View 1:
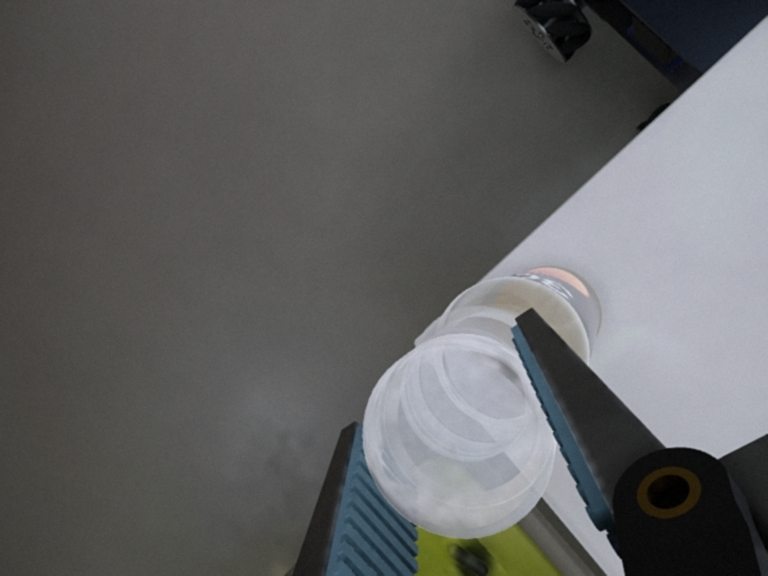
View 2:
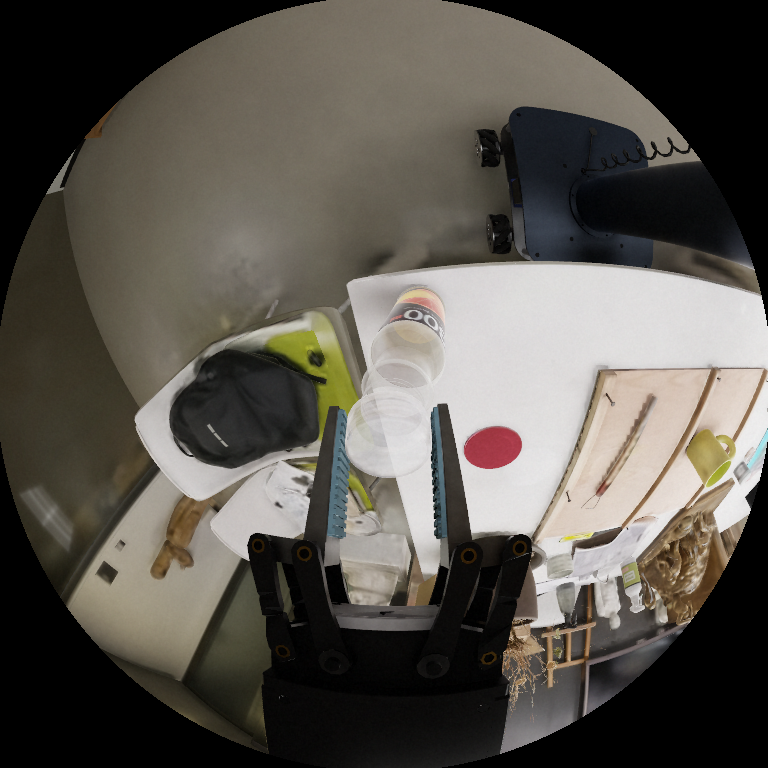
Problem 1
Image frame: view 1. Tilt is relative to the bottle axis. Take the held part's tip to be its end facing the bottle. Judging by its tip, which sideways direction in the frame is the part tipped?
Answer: Left
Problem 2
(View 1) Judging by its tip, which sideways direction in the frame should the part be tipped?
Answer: Right
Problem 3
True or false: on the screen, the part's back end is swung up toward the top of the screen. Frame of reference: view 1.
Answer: True
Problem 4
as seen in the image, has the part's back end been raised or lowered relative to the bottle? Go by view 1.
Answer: it's been raised.
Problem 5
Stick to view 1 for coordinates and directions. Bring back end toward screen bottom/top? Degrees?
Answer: Toward screen bottom, 7°
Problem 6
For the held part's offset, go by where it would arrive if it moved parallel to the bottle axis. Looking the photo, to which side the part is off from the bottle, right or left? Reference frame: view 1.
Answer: Right
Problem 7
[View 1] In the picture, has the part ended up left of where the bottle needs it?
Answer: No
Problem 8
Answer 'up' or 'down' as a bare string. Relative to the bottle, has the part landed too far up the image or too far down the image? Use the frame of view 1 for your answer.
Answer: down
